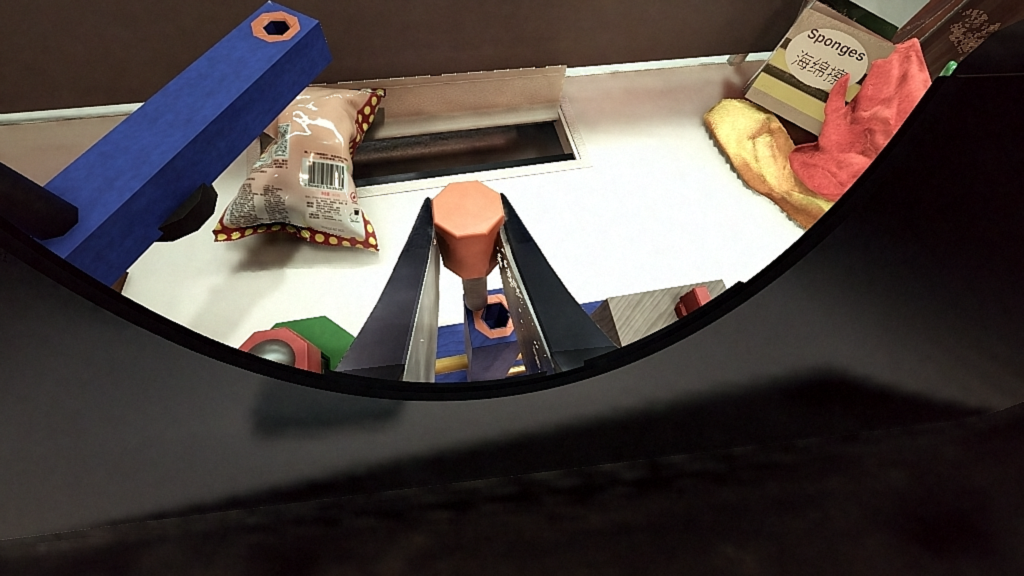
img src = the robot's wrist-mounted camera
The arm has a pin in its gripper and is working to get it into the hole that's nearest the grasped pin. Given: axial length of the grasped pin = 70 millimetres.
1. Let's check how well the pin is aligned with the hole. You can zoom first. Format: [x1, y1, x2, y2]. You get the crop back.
[410, 240, 530, 360]
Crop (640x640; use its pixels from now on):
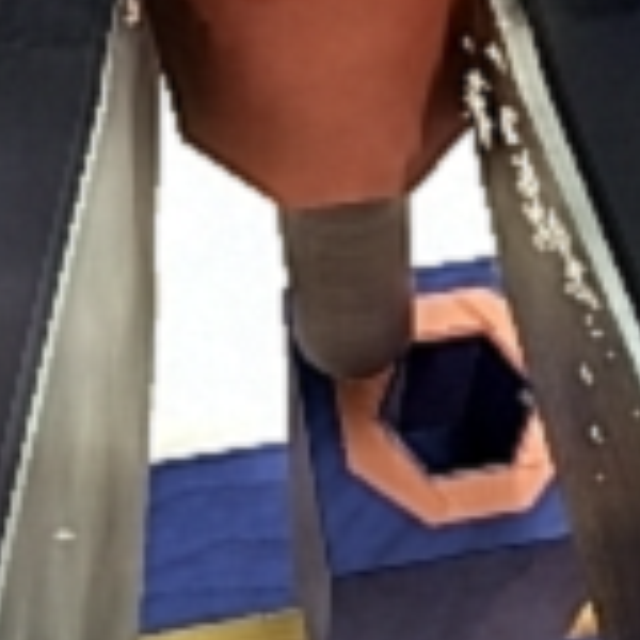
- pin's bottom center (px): (357,347)
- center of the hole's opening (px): (458,402)
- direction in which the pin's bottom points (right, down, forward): [-0.05, 0.44, 0.90]
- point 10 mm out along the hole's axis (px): (466,364)
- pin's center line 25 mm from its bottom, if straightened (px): (364,233)
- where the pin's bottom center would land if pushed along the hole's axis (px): (356,350)
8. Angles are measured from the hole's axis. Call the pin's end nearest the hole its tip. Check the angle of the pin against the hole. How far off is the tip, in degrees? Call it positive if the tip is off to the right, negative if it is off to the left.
+4°
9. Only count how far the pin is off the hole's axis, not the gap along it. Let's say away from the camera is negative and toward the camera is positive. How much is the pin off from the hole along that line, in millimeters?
-3.4 mm
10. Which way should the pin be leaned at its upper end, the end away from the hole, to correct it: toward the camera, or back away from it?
Toward the camera
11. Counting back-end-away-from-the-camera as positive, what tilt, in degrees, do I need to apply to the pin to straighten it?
-4 degrees
